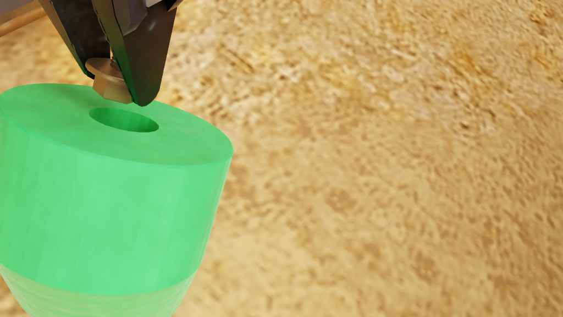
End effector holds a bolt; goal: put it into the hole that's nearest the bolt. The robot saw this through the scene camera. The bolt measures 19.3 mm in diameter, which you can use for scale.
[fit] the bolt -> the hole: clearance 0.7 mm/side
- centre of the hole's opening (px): x=124, y=119
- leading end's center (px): x=115, y=95
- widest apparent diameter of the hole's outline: 72 px
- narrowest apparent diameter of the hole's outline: 20 px
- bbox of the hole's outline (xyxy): [88, 107, 158, 132]
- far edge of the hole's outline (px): x=126, y=110
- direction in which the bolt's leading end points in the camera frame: [-0.33, 0.89, 0.32]
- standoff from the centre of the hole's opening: 8 mm
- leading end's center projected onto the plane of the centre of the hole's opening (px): x=110, y=121
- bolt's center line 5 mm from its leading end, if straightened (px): x=119, y=79
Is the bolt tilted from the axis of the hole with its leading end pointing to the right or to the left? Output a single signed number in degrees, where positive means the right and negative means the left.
-2
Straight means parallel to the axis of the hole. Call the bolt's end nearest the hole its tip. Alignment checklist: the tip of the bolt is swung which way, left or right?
left
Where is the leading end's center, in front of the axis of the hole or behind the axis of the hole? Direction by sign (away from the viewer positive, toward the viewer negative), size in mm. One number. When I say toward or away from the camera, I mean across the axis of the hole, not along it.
-5
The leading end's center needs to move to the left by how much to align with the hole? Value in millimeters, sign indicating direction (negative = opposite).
-4
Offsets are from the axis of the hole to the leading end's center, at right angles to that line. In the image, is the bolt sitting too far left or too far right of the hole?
Left
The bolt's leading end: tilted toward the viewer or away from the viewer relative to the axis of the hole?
away
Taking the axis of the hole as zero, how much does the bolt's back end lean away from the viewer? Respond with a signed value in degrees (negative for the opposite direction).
-3
